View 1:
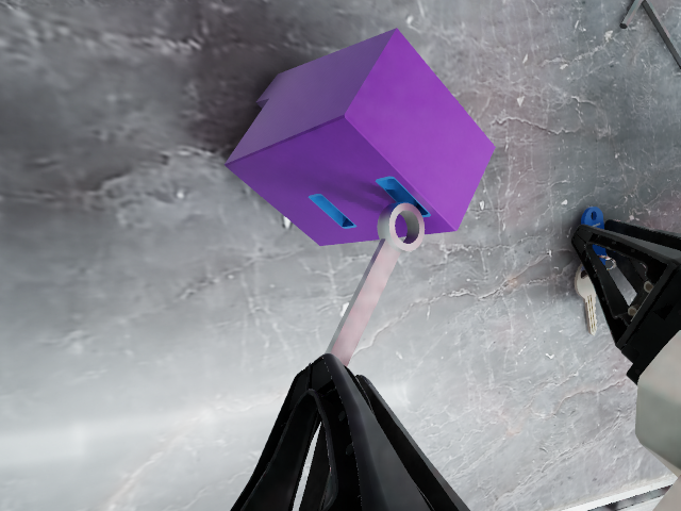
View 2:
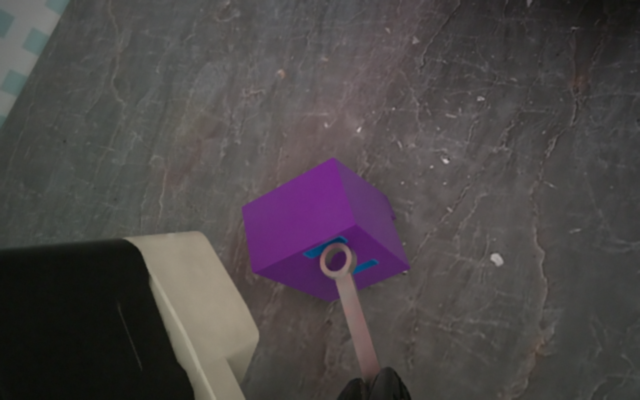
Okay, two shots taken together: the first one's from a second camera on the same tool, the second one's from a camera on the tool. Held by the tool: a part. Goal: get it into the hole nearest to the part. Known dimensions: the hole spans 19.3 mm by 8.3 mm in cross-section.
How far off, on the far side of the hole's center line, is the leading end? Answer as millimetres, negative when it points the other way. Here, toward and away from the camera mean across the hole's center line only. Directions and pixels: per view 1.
2.2

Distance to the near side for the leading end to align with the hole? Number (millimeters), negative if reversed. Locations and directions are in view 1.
2.2

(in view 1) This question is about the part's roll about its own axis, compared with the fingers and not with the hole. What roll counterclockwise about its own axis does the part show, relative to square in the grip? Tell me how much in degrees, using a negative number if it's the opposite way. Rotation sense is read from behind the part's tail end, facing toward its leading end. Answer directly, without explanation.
-0.7

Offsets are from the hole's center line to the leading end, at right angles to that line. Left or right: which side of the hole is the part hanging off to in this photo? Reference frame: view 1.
right

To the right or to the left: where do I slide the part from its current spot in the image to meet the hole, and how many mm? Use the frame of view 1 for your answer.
To the left, 3.7 mm

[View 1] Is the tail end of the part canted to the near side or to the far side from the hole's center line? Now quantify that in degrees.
Far side, 0.3°

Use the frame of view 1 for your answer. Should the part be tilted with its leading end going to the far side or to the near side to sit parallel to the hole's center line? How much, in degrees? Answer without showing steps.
Far side, 0.3°
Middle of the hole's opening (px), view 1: (403, 198)
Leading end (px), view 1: (410, 207)
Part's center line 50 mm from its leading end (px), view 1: (349, 337)
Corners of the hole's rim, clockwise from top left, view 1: (376, 181), (393, 177), (429, 214), (412, 216)
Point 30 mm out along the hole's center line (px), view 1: (365, 271)
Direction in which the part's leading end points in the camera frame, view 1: [0.43, -0.83, 0.37]
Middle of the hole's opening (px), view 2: (325, 247)
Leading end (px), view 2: (333, 245)
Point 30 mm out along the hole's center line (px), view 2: (342, 307)
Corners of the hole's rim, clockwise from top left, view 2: (304, 253), (339, 236), (346, 241), (312, 257)
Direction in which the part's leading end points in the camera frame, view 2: [-0.25, -0.81, 0.53]
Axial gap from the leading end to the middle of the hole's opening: 0.7 mm
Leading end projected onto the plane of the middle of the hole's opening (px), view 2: (333, 243)
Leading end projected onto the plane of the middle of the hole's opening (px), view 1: (411, 205)
